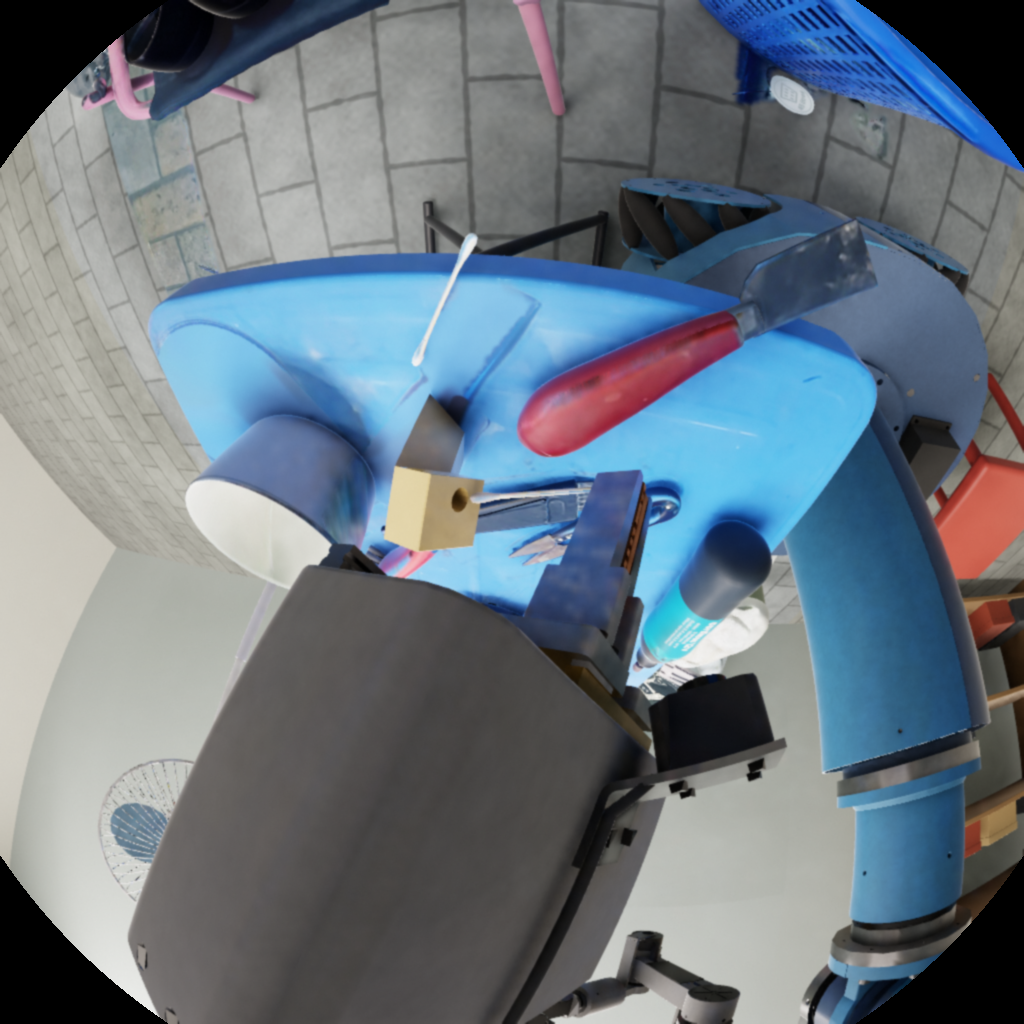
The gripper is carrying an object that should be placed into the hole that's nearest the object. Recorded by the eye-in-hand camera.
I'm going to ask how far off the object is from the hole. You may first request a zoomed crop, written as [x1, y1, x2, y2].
[440, 460, 540, 560]
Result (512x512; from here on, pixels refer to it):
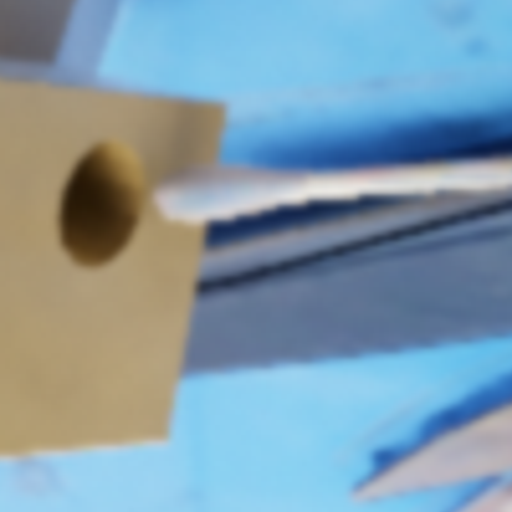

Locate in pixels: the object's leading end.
(161, 196)

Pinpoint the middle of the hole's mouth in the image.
(102, 204)

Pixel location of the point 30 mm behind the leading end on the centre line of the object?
(477, 171)

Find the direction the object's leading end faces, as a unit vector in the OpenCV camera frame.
[-0.84, 0.04, 0.55]

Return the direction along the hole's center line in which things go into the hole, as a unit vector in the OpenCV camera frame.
[-0.83, -0.21, 0.51]

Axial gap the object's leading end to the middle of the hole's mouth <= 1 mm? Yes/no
Yes

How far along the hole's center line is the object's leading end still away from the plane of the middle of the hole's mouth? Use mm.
0.3 mm

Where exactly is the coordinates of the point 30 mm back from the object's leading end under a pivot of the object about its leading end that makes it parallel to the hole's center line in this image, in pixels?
(475, 275)

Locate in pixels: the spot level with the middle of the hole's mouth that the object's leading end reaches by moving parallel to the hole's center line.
(158, 195)

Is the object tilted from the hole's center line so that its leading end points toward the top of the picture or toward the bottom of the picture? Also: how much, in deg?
Down, 15°

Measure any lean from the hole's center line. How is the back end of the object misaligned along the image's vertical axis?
Tilted up

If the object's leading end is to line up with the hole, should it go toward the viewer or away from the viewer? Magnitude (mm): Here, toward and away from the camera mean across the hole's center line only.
Toward, 6.9 mm

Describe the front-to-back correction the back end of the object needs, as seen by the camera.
Leaning away from the camera

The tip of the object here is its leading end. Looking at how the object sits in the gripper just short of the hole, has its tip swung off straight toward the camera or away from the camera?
Its tip has swung 4° away from the camera.
